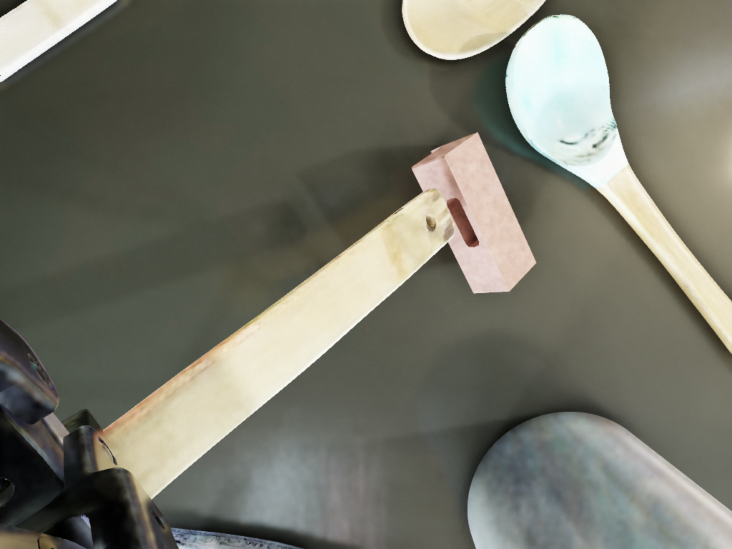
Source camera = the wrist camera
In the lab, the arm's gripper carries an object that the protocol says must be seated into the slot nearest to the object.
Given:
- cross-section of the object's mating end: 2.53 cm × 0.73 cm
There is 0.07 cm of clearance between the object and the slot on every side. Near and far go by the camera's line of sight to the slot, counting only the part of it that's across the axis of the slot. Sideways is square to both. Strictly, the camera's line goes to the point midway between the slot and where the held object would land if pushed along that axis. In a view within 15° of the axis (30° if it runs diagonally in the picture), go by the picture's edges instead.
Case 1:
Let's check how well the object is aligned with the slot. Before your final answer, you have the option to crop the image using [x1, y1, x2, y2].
[250, 110, 510, 370]
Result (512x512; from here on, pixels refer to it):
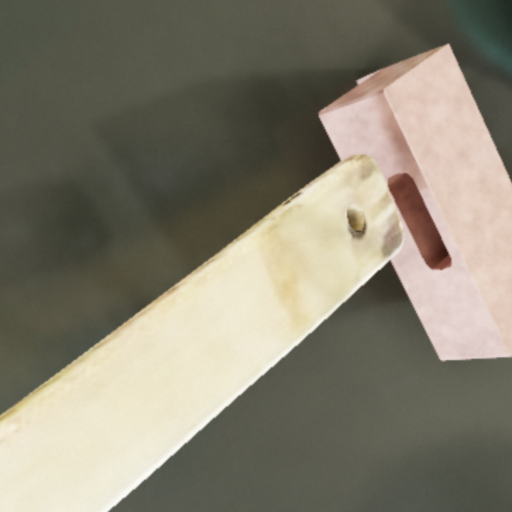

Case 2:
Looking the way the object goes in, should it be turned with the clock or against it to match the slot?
Against it

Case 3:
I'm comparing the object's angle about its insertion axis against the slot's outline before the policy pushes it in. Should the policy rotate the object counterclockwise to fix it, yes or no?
Yes.

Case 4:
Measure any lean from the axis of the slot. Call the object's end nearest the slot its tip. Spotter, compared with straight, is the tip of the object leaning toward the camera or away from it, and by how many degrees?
Away from the camera, 10°

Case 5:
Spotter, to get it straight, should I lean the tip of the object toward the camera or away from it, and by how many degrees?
Toward the camera, 10°

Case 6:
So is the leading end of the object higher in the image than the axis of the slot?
yes

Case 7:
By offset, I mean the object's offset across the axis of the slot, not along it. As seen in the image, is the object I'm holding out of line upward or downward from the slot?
upward

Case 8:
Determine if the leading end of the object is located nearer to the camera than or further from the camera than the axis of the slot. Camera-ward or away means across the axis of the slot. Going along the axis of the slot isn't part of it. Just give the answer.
nearer

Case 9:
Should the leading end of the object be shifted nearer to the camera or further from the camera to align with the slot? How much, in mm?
further, 6 mm

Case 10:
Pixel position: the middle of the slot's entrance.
[419, 222]

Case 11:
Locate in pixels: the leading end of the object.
[383, 197]

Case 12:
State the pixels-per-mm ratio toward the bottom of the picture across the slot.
4.1

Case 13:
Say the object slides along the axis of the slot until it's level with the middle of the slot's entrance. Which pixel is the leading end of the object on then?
[406, 178]
